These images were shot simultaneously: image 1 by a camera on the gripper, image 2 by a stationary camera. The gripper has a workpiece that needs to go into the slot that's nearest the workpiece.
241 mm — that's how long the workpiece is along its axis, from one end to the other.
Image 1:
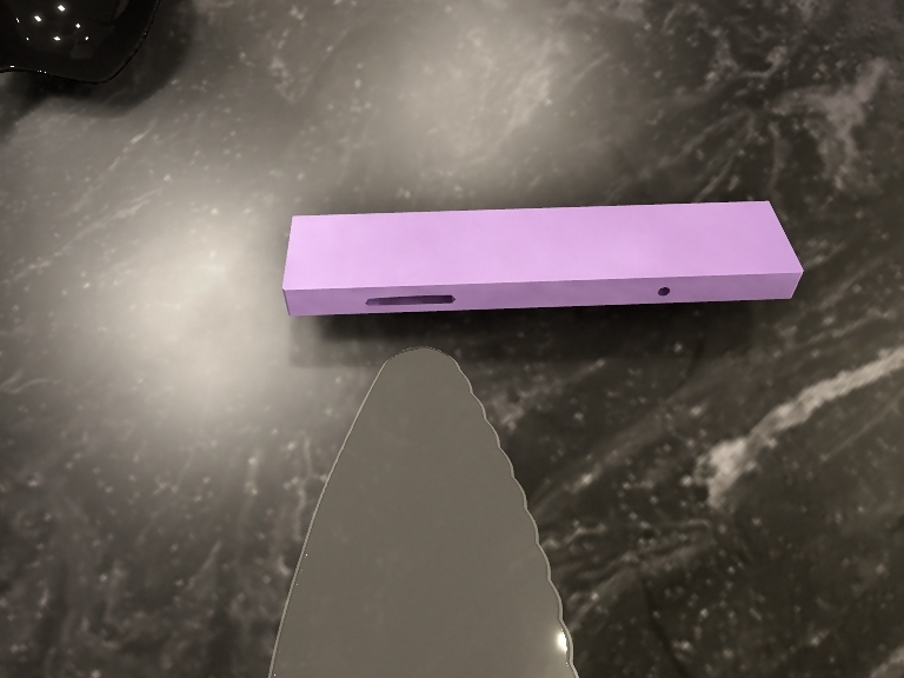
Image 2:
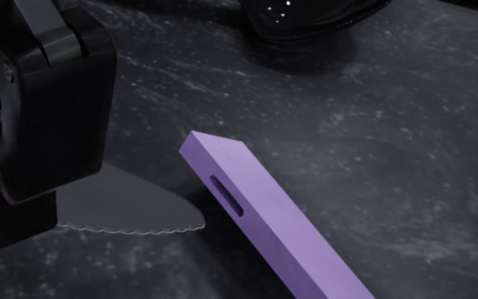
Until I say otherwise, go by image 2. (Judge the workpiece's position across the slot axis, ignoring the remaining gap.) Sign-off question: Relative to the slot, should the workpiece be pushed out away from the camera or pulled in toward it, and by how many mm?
In toward the camera, 2.9 mm

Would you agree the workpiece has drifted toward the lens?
No

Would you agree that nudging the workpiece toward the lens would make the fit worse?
No

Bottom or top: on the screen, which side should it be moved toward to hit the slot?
top

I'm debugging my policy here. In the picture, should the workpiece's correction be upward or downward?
Upward
